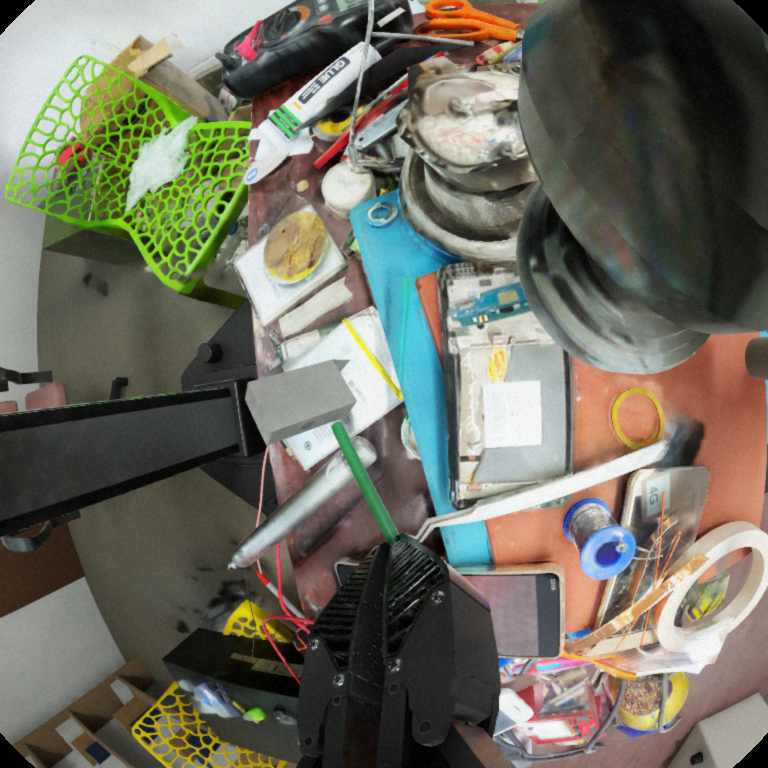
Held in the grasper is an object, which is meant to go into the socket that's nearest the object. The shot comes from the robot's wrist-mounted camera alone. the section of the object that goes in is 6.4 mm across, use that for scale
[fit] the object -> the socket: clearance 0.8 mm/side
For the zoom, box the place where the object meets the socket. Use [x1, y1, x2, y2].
[270, 370, 370, 470]
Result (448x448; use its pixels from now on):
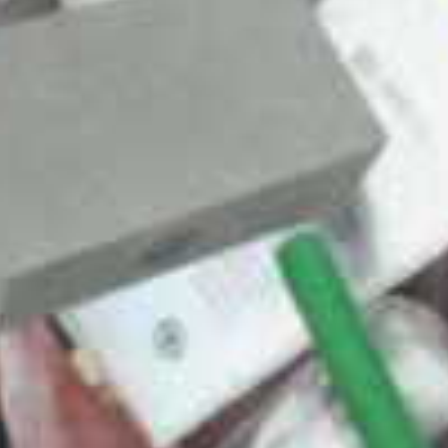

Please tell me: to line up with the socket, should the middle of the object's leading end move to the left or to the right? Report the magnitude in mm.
12.9 mm left

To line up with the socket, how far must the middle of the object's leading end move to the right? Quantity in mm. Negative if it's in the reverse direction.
-12.9

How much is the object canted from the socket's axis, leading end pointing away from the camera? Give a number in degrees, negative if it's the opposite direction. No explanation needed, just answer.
9.7

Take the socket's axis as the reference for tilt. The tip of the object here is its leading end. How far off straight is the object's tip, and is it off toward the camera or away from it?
9.7°, away from the camera

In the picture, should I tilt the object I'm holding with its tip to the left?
Yes

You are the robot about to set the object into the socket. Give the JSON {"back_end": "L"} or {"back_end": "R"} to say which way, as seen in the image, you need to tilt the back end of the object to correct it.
{"back_end": "R"}

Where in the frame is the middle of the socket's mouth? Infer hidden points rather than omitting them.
(172, 245)

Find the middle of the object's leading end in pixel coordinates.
(297, 245)

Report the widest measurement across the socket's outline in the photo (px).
68

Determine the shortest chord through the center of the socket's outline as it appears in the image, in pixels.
22

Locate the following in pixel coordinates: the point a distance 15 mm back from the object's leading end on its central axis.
(349, 353)

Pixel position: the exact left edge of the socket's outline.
(142, 262)

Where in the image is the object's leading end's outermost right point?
(321, 233)

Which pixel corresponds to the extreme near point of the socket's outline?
(165, 236)

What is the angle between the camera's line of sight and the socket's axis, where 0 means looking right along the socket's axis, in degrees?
71.5

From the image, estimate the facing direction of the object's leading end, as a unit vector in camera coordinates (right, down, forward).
[-0.45, -0.76, 0.47]

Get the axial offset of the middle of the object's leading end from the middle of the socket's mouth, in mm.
7.9

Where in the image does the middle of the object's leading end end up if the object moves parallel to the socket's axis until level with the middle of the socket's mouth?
(264, 189)
